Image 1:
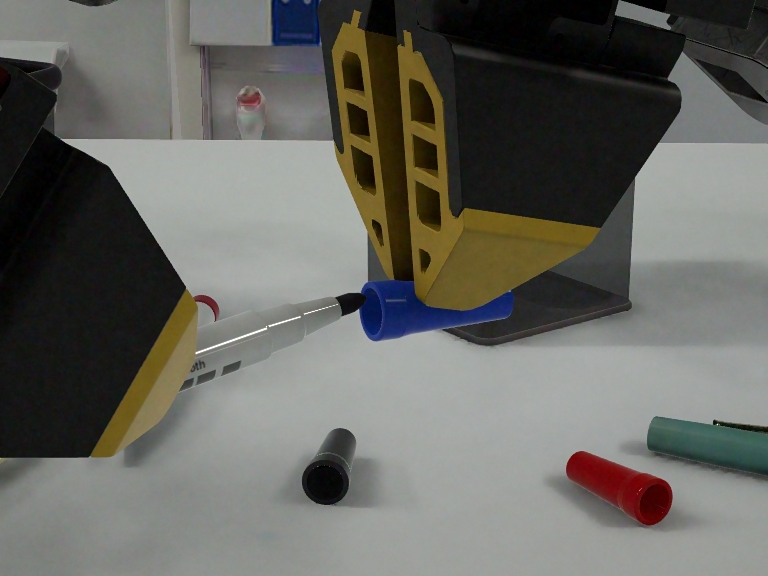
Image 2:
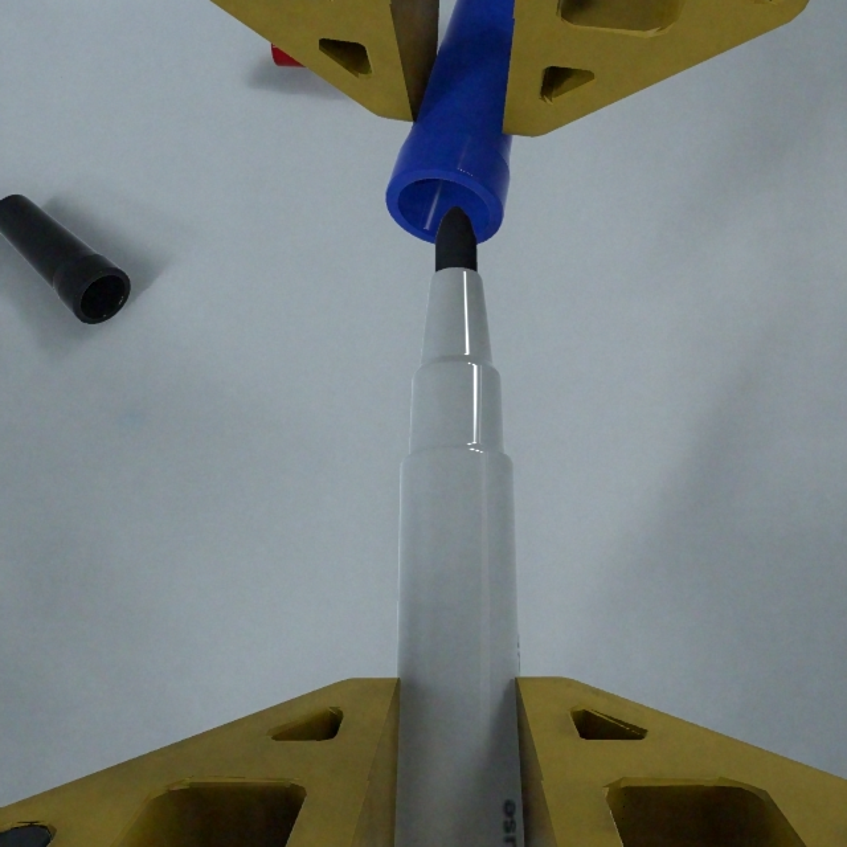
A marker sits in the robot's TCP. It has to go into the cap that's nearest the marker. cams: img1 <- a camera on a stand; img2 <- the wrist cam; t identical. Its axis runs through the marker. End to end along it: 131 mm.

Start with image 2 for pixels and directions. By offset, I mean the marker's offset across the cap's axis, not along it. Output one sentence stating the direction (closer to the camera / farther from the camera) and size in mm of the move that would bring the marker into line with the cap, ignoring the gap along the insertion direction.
Move it 4.6 mm farther from the camera.
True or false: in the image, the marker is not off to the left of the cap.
True
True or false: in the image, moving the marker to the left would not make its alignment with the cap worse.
True
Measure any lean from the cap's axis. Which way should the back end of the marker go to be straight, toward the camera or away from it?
Toward the camera, by 6°.
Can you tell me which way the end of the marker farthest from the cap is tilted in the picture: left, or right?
Right
